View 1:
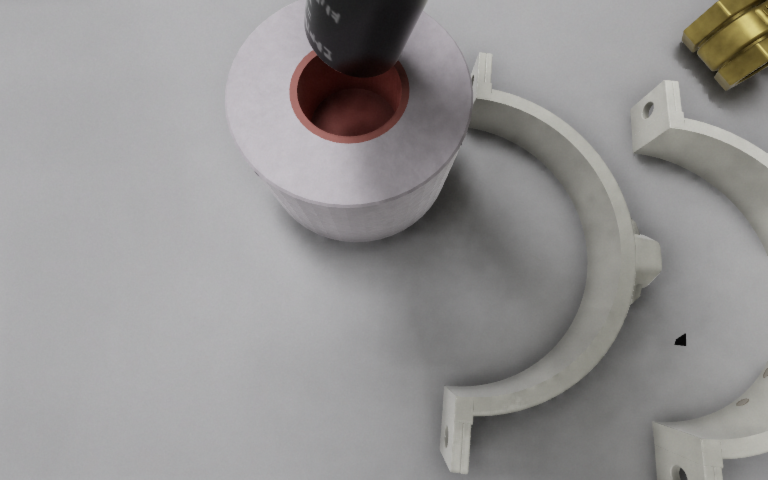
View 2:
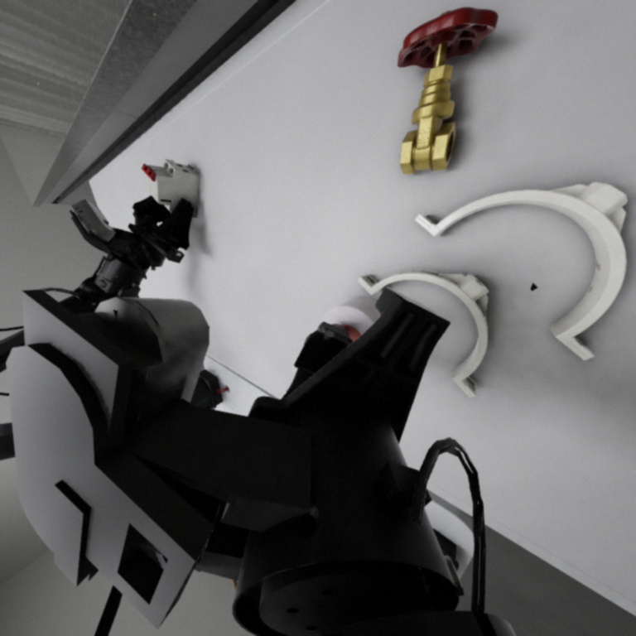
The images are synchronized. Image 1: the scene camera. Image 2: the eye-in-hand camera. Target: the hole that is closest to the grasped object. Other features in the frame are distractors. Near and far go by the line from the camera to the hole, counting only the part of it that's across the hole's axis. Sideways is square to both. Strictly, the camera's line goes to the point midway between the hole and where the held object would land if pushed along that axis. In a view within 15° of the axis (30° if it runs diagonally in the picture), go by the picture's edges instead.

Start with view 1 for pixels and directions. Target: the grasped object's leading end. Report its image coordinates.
(354, 34)

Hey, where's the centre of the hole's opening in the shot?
(349, 89)

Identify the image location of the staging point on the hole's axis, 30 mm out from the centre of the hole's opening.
(338, 1)

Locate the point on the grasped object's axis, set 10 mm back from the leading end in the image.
(362, 6)

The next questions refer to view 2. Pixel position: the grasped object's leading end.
(336, 337)

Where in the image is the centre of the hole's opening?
(347, 340)

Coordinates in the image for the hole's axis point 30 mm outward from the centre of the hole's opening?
(331, 352)

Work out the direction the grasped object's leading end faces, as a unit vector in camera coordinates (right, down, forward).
[0.41, -0.14, 0.90]

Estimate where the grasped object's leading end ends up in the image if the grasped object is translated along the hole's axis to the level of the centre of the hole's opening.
(341, 333)

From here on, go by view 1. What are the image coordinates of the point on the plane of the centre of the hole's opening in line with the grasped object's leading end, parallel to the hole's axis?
(356, 62)

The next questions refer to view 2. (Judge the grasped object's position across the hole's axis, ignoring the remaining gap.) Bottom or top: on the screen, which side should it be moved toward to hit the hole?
bottom

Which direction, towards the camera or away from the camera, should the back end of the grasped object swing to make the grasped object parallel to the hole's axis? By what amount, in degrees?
16.4 degrees away
